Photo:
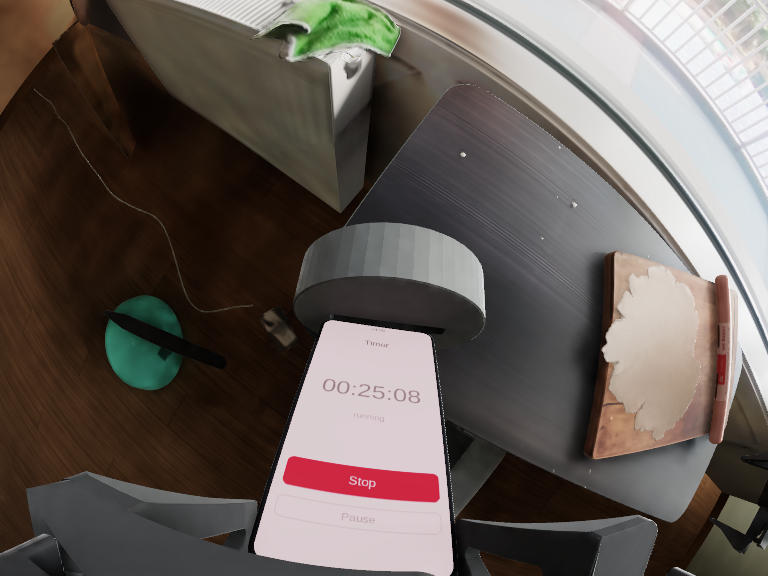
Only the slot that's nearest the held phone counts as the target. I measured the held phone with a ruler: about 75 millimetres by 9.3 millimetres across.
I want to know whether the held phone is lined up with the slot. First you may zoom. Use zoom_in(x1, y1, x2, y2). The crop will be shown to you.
zoom_in(220, 236, 560, 576)
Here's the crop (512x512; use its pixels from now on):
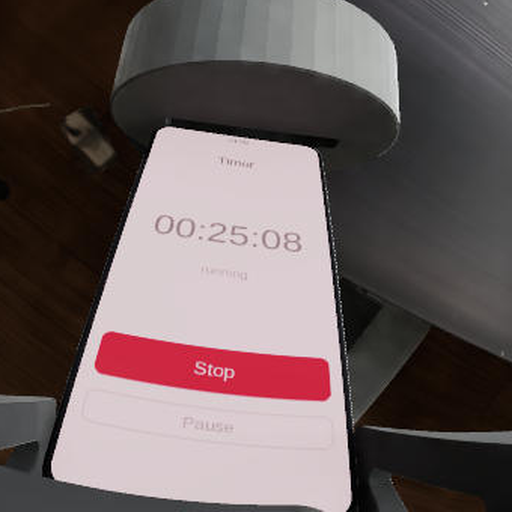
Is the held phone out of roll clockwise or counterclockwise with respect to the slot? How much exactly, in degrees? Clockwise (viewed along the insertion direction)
1 deg counterclockwise
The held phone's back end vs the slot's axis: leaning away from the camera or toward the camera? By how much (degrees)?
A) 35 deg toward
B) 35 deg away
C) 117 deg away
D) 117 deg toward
A
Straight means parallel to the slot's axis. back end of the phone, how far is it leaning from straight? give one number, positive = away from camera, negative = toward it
-35°
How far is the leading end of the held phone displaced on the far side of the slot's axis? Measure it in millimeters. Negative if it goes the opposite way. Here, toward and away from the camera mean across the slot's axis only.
2
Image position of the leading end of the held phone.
(237, 142)
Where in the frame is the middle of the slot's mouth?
(253, 134)
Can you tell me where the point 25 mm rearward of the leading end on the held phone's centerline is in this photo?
(233, 176)
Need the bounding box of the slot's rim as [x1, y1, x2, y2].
[165, 117, 341, 148]
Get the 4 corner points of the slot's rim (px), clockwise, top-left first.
(165, 117), (341, 139), (333, 148), (166, 127)
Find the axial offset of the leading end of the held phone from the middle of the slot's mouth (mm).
4
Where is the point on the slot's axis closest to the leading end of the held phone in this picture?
(252, 142)
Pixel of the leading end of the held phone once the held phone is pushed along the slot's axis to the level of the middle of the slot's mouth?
(238, 134)
